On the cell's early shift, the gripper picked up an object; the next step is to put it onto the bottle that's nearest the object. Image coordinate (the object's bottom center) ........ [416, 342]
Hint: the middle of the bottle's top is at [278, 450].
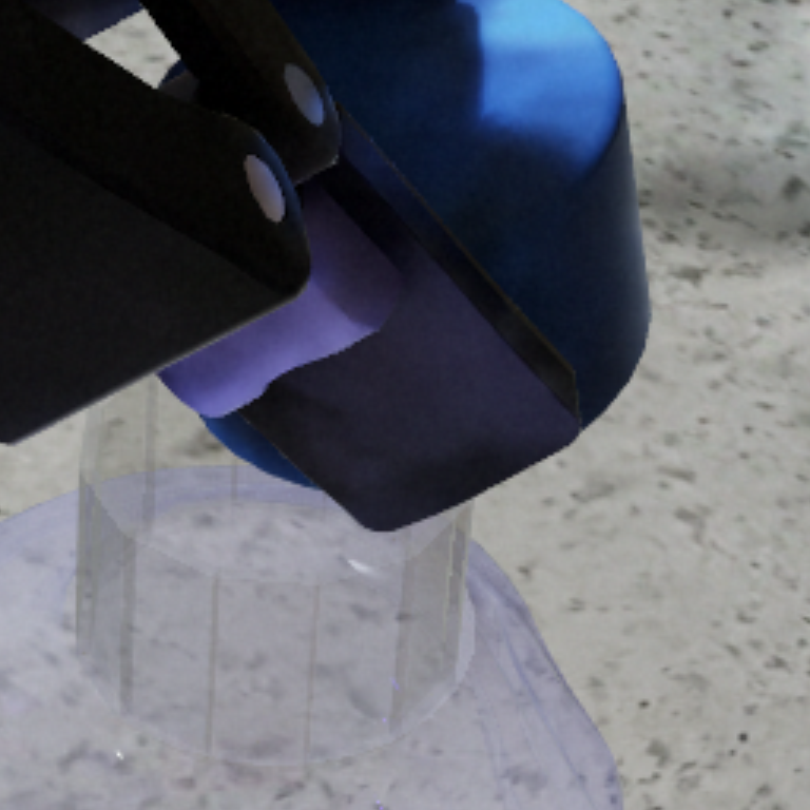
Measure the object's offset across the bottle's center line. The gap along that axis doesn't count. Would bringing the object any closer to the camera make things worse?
No
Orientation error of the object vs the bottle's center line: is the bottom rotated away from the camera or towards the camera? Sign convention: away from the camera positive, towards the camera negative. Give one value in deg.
3.3
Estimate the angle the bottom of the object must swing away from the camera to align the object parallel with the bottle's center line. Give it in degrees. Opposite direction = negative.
-3.3
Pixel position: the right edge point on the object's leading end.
[652, 324]
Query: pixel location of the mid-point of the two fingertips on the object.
[473, 283]
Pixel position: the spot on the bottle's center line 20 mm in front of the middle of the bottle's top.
[289, 274]
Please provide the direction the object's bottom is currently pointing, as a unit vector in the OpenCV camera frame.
[0.18, 0.73, 0.66]
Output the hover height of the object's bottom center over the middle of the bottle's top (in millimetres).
9.0
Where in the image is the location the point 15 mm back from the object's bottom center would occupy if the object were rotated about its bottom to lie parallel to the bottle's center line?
[428, 207]
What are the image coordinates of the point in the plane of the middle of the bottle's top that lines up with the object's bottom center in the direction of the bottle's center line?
[409, 419]
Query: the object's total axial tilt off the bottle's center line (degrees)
11.7
